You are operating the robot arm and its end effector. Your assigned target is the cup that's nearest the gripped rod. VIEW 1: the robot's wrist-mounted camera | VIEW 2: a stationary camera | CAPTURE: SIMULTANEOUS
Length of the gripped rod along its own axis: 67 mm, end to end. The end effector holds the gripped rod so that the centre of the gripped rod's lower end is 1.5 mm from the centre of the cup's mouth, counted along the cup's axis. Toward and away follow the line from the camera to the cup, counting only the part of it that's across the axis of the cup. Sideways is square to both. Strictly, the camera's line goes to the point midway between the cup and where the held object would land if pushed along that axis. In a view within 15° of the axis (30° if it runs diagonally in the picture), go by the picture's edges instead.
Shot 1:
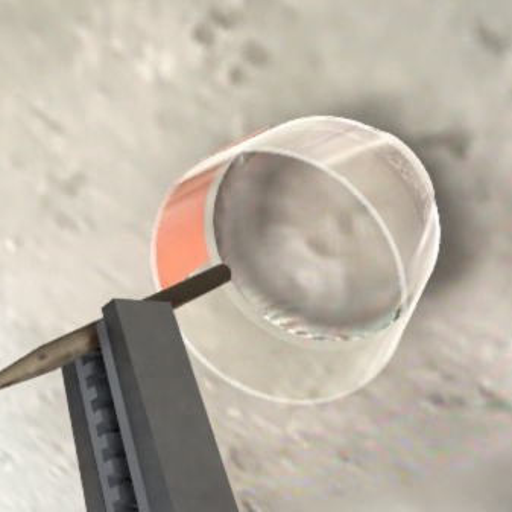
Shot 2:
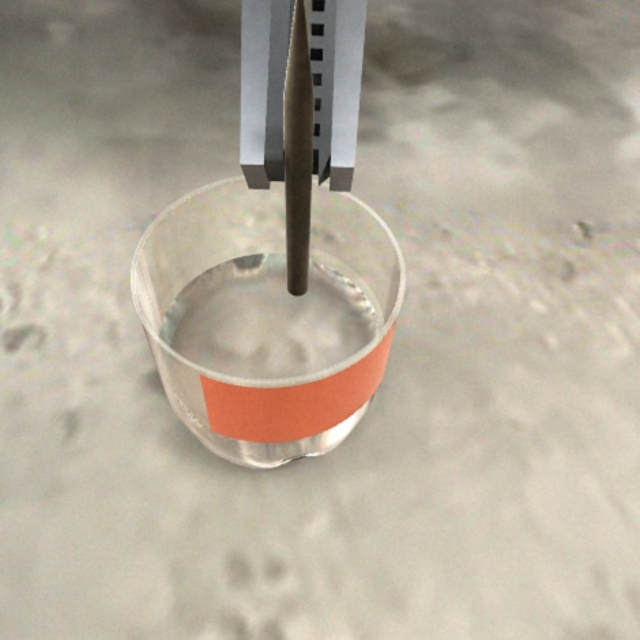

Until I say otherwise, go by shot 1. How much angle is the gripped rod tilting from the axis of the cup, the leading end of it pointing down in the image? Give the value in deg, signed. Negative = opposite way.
8
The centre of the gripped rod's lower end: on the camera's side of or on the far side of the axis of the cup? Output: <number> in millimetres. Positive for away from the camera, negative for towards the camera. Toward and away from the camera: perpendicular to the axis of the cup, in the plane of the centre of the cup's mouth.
5.7
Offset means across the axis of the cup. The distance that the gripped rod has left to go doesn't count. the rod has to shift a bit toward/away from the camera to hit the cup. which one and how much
toward, 5.7 mm
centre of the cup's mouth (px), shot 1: (267, 283)
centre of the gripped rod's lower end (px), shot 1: (223, 273)
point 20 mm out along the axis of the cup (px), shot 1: (223, 325)
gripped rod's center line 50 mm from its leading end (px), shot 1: (51, 356)
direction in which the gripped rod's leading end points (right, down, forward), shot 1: [0.53, -0.22, 0.82]
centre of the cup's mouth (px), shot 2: (269, 264)
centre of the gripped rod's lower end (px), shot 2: (297, 287)
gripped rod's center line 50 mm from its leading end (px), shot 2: (298, 105)
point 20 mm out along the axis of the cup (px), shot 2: (267, 196)
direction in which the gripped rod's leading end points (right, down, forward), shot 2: [-0.01, 0.48, 0.88]
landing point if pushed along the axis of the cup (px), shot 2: (297, 292)
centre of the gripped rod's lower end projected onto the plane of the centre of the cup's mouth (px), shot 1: (227, 270)
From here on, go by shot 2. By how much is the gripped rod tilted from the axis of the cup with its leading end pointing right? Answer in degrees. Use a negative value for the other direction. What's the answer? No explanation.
1
